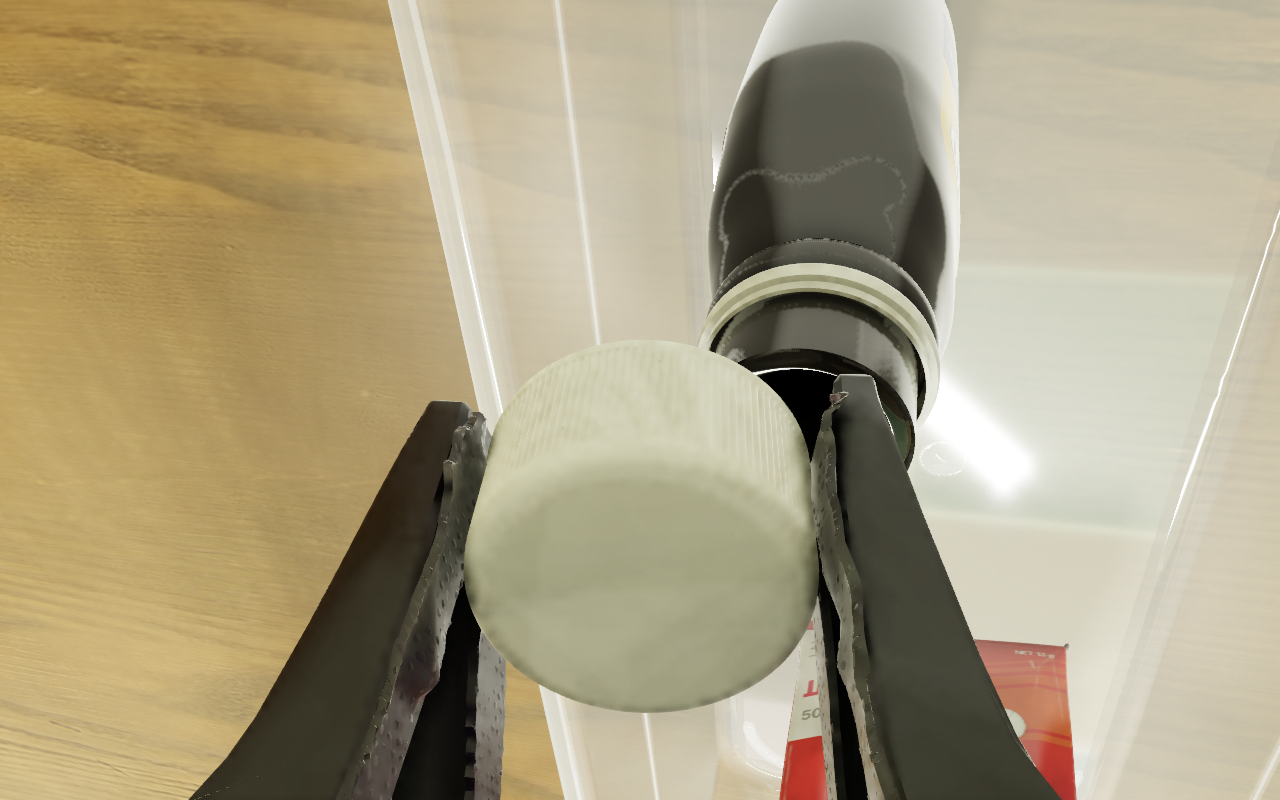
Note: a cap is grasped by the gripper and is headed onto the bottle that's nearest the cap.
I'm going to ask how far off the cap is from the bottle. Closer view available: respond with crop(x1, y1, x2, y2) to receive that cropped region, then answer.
crop(390, 50, 1100, 760)
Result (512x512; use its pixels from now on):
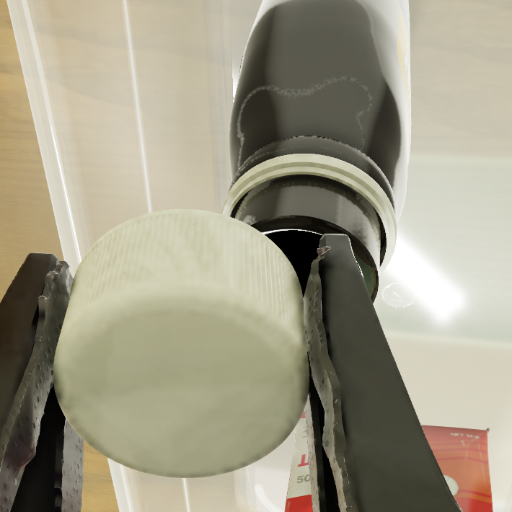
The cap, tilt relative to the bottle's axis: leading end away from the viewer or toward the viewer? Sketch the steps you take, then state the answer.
If it were straight, the cap would be seen about 44° from end-on
It's seen about 37° from end-on
Its tail end leans 44 - 37 = 7° toward the viewer, so its leading end points away from the viewer
So: Away
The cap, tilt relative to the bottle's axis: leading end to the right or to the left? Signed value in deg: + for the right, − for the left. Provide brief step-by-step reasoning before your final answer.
Leading end at (186, 308)
10 mm back along its center line: (182, 360)
If it were straight, that would be at (167, 365)
The difference has a component of 13.6 px to the right
At about 8.5 px/mm, that's 13.6 / 8.5 = 1.6 mm
Its tail end leans asin(1.6 / 10) = 9° that way, so its leading end points to the left
So: -9
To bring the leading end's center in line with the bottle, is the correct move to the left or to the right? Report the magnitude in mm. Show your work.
Leading end at (186, 308), bottle at (297, 281)
Gap along the axis ≈ 21.1 mm
Pushed straight on, it lands at (217, 214)
Its miss has a component of 93.7 px to the left
Scale that way ≈ 6.61 px/mm
Offset = 93.7 / 6.61 = 14.2 mm
So: 14.2 mm right
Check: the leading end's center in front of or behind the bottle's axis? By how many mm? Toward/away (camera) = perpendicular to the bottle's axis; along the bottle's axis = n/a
9.0 mm in front
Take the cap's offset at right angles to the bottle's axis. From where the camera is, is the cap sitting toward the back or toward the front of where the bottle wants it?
front
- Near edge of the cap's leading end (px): (203, 209)
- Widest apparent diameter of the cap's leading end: 232 px
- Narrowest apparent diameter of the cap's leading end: 186 px
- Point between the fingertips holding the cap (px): (187, 263)
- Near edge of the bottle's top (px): (316, 219)
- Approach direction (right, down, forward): [0.23, -0.61, 0.76]
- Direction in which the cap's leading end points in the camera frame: [0.05, -0.54, 0.84]
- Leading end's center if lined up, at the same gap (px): (280, 382)
